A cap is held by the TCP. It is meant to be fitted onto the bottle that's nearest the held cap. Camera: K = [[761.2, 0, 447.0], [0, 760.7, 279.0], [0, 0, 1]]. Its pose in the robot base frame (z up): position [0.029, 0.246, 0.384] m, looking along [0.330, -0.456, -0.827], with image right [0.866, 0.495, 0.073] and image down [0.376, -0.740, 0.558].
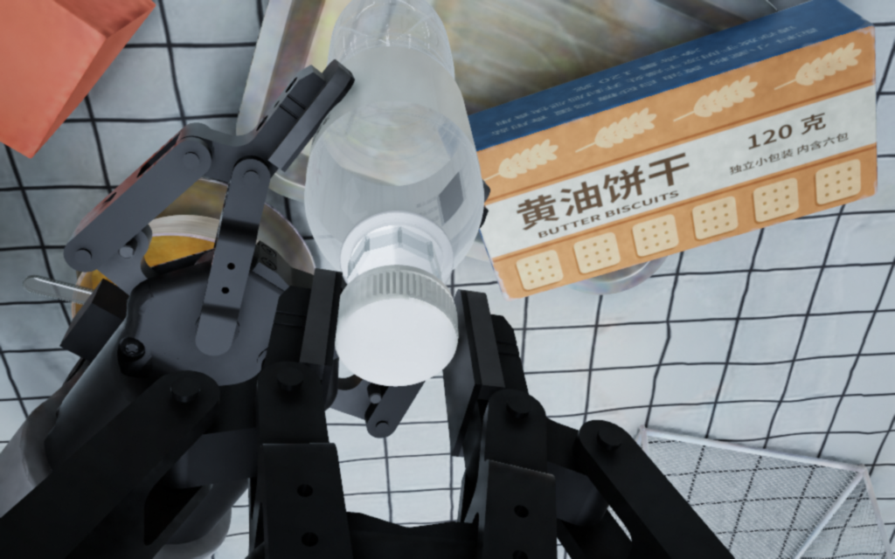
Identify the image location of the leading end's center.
[396, 311]
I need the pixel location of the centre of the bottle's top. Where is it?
[395, 284]
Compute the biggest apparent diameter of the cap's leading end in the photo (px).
119 px
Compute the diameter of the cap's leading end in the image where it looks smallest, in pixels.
91 px
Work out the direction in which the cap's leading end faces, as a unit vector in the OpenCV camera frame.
[-0.06, -0.60, 0.80]
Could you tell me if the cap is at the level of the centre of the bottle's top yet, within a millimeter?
No
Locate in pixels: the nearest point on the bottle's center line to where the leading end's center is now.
[395, 306]
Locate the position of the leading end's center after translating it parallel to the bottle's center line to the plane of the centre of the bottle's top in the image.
[395, 288]
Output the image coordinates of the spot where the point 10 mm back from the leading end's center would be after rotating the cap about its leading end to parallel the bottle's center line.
[397, 336]
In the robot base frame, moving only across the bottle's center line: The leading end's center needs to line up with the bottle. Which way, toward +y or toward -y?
+y
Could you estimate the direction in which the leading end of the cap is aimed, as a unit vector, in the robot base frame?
[-0.02, 0.06, -1.00]
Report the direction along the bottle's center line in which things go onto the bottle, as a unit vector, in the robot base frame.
[0.00, 0.00, -1.00]
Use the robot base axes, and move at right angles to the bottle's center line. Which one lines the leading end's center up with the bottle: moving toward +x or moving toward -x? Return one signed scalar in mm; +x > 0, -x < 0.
-0.9
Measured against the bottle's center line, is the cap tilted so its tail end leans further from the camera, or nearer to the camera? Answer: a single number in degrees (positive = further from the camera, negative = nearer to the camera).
3
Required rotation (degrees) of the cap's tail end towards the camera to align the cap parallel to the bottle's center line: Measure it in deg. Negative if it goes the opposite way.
3
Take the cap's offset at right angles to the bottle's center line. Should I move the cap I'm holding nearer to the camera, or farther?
I should move it nearer.
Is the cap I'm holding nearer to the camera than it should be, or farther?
It's farther than it should be.
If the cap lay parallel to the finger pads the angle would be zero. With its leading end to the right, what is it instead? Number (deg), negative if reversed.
0
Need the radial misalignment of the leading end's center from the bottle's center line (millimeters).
1.5 mm
